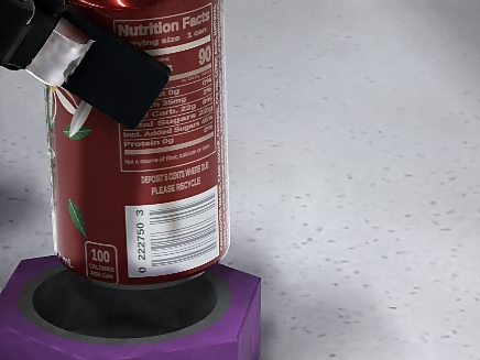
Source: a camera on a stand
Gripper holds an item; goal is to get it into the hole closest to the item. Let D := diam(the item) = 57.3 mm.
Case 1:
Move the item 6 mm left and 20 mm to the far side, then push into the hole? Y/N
No. That move goes the wrong way. Move the item 6 mm left and 20 mm to the near side. Then push it straight in.
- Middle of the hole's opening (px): (125, 297)
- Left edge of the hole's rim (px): (32, 298)
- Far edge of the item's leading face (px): (142, 229)
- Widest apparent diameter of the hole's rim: 185 px
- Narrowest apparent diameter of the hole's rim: 79 px
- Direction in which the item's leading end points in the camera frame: [0.02, 0.91, 0.41]
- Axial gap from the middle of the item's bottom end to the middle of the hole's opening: 4 mm
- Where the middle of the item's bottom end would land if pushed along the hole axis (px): (143, 271)
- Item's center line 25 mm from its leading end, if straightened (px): (142, 189)
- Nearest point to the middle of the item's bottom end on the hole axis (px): (125, 285)
